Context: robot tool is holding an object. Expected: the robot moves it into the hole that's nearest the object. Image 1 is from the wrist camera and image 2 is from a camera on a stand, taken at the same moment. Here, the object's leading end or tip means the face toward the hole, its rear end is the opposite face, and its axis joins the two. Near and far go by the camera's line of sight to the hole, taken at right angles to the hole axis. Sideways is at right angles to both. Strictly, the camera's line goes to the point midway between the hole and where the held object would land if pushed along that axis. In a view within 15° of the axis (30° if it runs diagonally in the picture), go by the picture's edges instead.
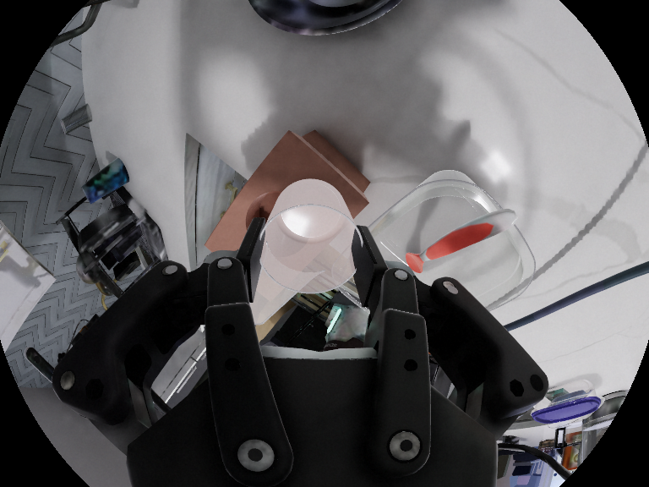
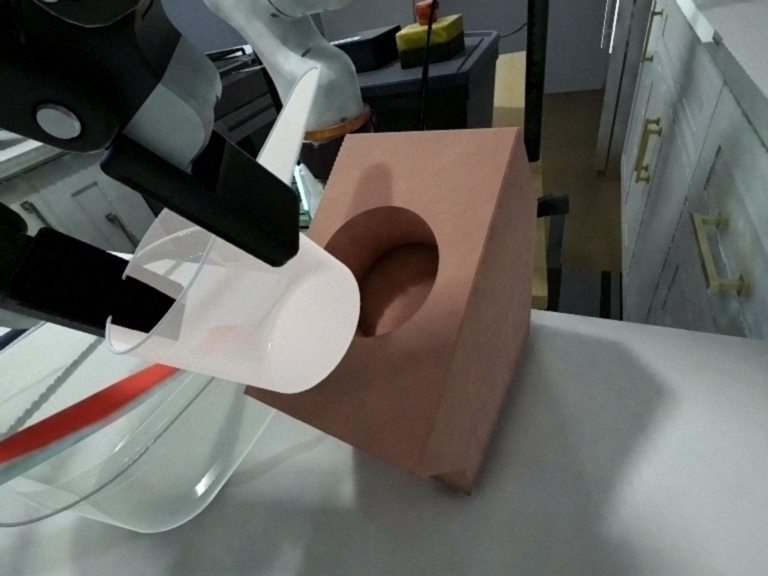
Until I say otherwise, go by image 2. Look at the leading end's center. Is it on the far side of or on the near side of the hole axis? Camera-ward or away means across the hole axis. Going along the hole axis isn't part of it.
far side
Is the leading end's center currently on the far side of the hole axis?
yes
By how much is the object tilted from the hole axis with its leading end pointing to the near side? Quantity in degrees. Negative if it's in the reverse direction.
13
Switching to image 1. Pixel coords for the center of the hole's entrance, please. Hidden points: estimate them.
x=277, y=225
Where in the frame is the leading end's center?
x=310, y=211
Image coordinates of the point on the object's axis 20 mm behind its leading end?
x=310, y=226
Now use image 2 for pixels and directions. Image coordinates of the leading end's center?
x=311, y=325
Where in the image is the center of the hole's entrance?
x=371, y=268
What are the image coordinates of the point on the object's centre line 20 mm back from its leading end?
x=260, y=301
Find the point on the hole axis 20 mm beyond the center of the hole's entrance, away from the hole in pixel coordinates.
x=339, y=242
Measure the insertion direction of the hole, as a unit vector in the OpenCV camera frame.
[0.45, 0.33, 0.83]
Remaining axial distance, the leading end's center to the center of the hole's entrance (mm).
6.3 mm
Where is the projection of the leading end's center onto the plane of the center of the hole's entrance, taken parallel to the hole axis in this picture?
x=323, y=330
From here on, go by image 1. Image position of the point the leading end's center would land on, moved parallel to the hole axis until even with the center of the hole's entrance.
x=311, y=209
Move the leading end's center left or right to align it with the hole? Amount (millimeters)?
left, 23.9 mm
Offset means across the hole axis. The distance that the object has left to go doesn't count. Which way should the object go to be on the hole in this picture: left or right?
left
